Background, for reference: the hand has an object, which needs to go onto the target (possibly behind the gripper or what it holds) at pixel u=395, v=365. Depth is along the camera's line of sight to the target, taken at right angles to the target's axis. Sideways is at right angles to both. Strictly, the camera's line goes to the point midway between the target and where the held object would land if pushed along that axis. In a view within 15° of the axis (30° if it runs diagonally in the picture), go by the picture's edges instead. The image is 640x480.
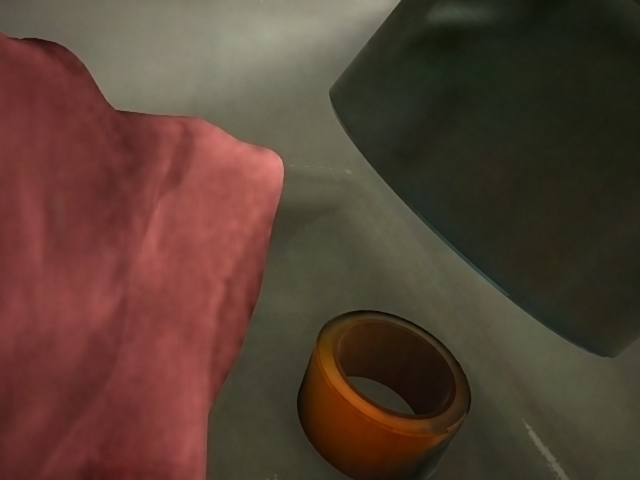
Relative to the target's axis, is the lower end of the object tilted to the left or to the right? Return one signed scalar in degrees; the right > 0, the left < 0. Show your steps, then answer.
Lower end at (473, 213)
30 mm back along its center line: (573, 112)
If it were straight, that would be at (530, 91)
The difference has a component of 50.2 px to the right
At about 4.95 px/mm, that's 50.2 / 4.95 = 10.1 mm
Its back end leans asin(10.1 / 30) = 20° that way, so its lower end points to the left
Final answer: -20
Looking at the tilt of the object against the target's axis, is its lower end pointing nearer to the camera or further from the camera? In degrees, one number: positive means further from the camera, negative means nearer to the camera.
-15
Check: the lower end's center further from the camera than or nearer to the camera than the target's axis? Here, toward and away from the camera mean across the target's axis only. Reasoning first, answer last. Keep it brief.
Lower end at (473, 213), target at (395, 365)
Gap along the axis ≈ 54.0 mm
Pushed straight on, it lands at (397, 377)
Its miss has a component of 9.5 px nearer to the camera
Scale that way ≈ 2.37 px/mm
Offset = 9.5 / 2.37 = 4.0 mm
Final answer: Nearer
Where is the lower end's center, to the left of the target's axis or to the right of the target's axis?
Right
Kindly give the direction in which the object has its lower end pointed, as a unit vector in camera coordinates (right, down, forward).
[-0.63, 0.70, 0.35]
